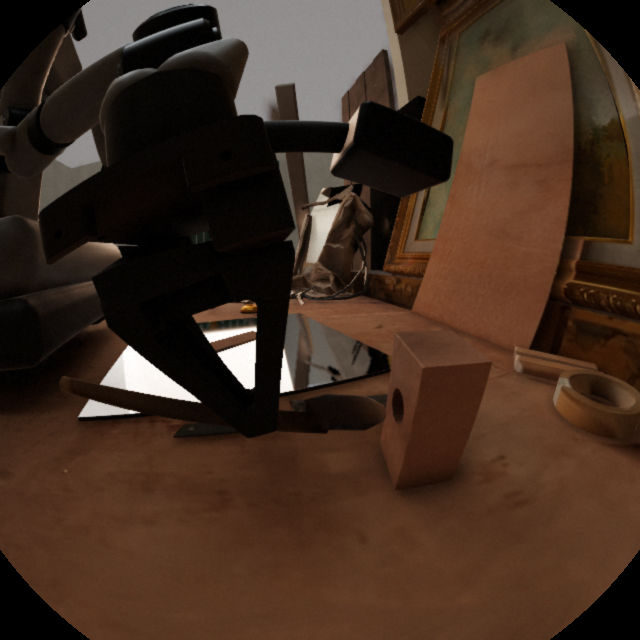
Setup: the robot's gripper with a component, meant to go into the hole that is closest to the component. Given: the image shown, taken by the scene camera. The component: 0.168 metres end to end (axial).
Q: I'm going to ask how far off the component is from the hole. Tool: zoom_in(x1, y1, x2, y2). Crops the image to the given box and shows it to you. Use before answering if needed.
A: zoom_in(270, 330, 440, 500)
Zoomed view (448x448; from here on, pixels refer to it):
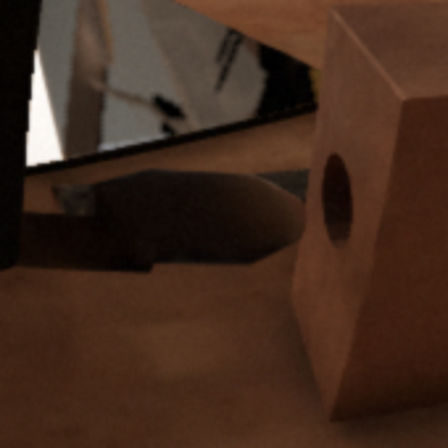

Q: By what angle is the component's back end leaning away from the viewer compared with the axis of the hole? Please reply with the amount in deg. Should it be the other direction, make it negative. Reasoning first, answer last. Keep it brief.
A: If it were straight, the component would be seen about 76° from end-on
It's seen about 63° from end-on
Its back end leans 76 - 63 = 13° toward the viewer, so its leading end points away from the viewer
Answer: -13

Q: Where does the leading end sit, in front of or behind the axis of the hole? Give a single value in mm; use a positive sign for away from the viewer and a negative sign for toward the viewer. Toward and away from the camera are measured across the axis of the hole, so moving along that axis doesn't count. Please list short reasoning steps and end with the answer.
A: Leading end at (296, 219), hole at (336, 201)
Gap along the axis ≈ 8.1 mm
Pushed straight in, it lands at (335, 216)
Its miss has a component of 1.8 px away from the viewer
Scale that way ≈ 1.51 px/mm
Offset = 1.8 / 1.51 = 1.2 mm
Answer: 1.2

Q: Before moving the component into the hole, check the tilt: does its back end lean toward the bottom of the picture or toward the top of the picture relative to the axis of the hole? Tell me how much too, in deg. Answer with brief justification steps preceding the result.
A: Leading end at (296, 219)
30 mm back along its center line: (149, 217)
If it were straight, that would be at (143, 227)
The difference has a component of 9.9 px toward the top of the picture
At about 5.24 px/mm, that's 9.9 / 5.24 = 1.9 mm
Its back end leans asin(1.9 / 30) = 4° that way, so its leading end points toward the bottom of the picture
Answer: up, 4°
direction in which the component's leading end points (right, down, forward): [0.97, 0.12, 0.22]
